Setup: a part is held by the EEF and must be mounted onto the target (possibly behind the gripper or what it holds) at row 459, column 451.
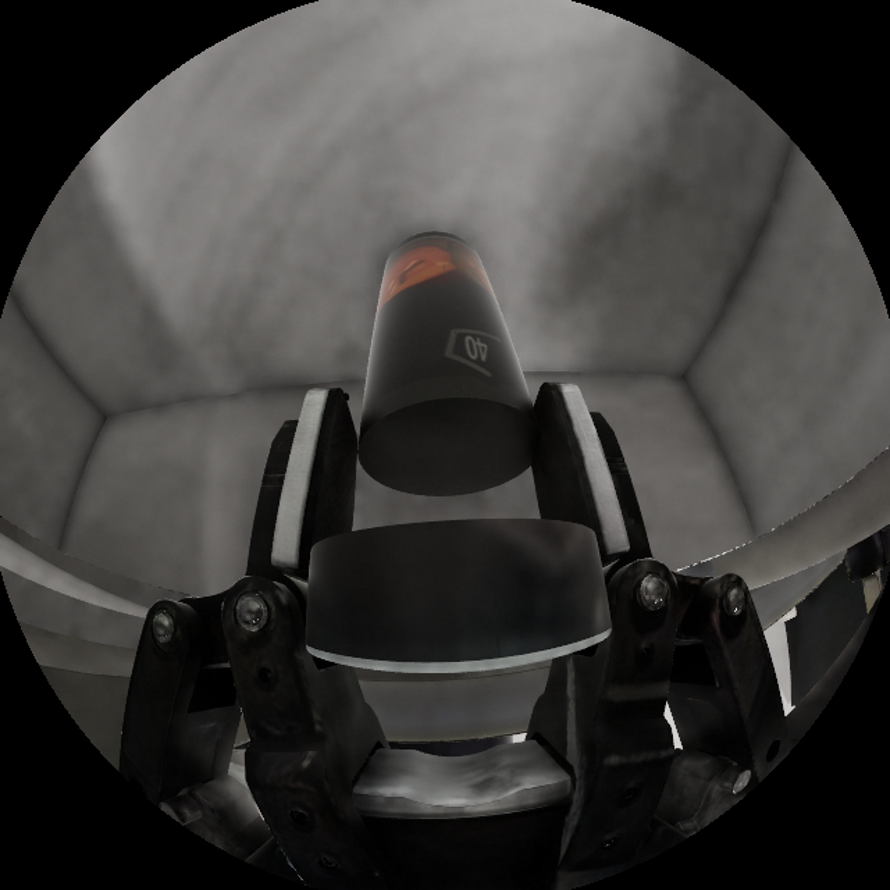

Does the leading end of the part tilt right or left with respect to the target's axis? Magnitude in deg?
Right, 1°

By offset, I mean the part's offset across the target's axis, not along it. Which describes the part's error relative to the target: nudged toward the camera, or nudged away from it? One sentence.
It's nudged toward the camera.

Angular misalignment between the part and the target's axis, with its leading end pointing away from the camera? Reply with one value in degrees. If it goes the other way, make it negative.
-1

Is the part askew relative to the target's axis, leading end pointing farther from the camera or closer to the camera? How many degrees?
Closer, 1°

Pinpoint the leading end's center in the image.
(454, 562)

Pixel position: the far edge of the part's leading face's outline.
(456, 580)

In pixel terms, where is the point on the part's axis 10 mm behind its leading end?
(458, 630)

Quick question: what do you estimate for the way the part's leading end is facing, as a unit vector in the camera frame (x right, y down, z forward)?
[-0.04, -0.85, 0.53]

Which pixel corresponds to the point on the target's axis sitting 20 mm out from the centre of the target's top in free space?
(459, 548)

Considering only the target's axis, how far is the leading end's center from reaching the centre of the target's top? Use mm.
25 mm

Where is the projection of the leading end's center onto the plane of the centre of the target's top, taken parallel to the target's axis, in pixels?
(443, 421)

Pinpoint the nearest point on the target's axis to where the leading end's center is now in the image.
(461, 576)
